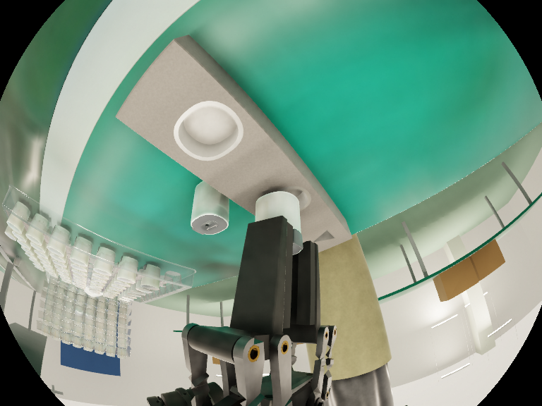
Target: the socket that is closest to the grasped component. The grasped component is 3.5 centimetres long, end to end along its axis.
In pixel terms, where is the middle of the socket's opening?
(287, 202)

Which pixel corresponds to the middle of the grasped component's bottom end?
(277, 203)

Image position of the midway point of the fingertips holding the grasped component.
(286, 239)

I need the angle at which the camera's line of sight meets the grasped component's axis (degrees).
57°

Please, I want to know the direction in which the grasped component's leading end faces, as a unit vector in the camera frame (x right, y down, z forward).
[0.01, -0.83, 0.55]

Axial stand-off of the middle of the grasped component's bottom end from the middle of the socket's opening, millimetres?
4.5 mm

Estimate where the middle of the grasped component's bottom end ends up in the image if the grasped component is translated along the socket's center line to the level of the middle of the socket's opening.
(276, 198)

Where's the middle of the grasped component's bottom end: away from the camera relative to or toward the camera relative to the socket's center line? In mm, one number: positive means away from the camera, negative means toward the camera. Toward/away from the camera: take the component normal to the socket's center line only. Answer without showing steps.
-7.1

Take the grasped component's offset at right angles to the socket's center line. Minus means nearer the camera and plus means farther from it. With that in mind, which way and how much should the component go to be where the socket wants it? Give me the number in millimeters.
+7.1 mm

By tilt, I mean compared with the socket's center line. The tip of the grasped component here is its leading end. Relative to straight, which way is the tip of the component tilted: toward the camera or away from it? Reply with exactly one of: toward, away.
toward

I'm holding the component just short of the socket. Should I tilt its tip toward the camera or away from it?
Away from the camera.
